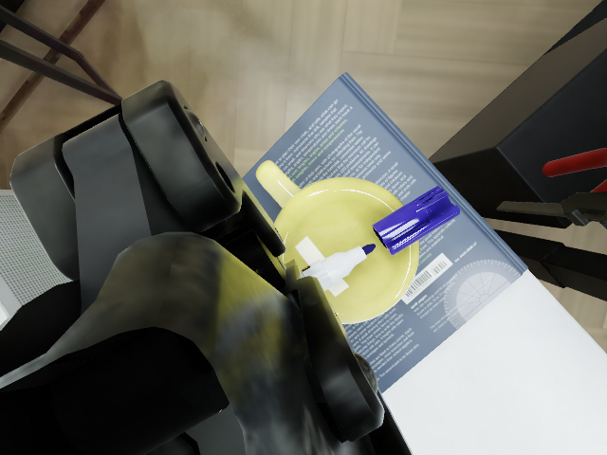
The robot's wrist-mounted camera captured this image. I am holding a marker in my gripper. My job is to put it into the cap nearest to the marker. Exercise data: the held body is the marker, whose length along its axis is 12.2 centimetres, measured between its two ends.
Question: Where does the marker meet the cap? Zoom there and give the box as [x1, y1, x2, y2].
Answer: [310, 210, 410, 310]
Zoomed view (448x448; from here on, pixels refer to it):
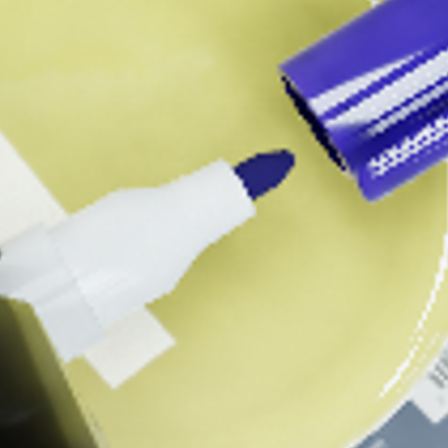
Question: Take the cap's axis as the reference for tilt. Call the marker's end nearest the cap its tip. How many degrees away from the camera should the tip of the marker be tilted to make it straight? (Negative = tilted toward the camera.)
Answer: -8.9°
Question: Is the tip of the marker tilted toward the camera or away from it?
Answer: away
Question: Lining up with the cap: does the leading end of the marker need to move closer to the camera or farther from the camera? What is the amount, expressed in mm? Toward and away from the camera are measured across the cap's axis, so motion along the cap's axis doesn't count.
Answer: Hard to tell from this view: somewhere between 1.0 mm closer and 20.0 mm farther. I'd look again from closer, or from another side.
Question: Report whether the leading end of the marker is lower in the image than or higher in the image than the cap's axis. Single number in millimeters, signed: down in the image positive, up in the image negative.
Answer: 2.0
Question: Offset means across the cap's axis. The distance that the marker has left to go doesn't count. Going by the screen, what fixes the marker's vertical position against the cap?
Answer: Bring it higher
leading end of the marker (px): [294, 154]
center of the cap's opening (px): [312, 122]
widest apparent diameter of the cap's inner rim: 116 px
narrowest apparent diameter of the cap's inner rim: 11 px
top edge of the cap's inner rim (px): [280, 75]
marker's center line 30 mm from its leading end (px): [62, 285]
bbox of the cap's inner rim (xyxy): [280, 74, 345, 171]
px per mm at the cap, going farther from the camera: 0.8
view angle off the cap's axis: 84.6°
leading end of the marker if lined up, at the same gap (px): [282, 141]
